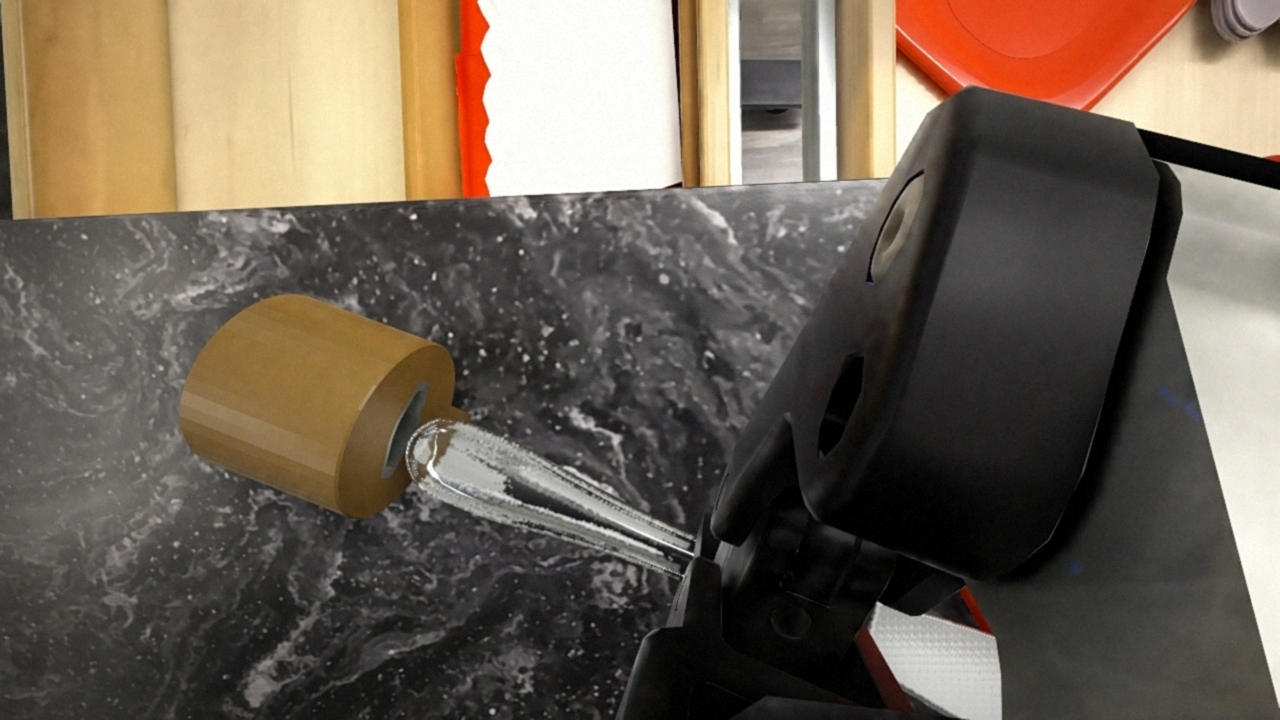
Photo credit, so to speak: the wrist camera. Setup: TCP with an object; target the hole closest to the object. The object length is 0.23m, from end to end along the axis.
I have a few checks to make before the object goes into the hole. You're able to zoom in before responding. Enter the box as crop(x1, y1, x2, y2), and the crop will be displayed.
crop(260, 260, 670, 670)
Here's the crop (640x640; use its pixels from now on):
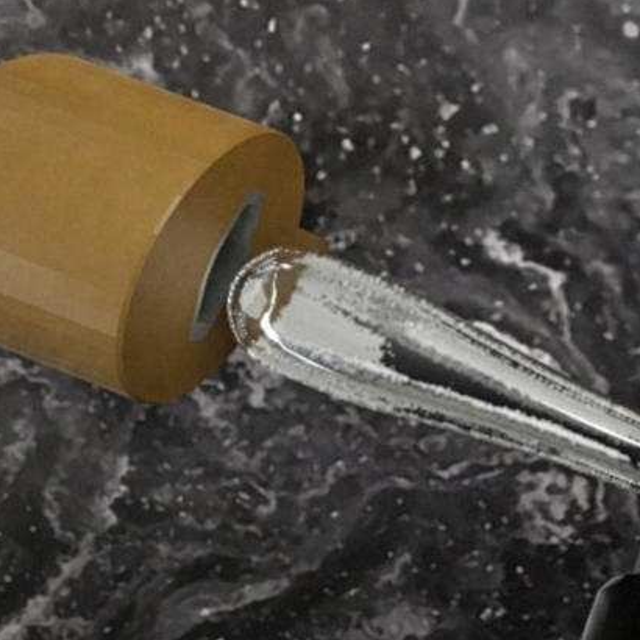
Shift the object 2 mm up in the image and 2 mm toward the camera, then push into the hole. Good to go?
No. Tilt the object's back end 5° away from the camera, pivoting on its leading end. Then make that move, and slide it straight in.
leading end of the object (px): [234, 284]
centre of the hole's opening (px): [227, 264]
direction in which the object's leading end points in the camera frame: [-0.93, -0.33, 0.16]
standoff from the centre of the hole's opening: 2 mm
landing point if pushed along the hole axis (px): [224, 280]
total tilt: 5°
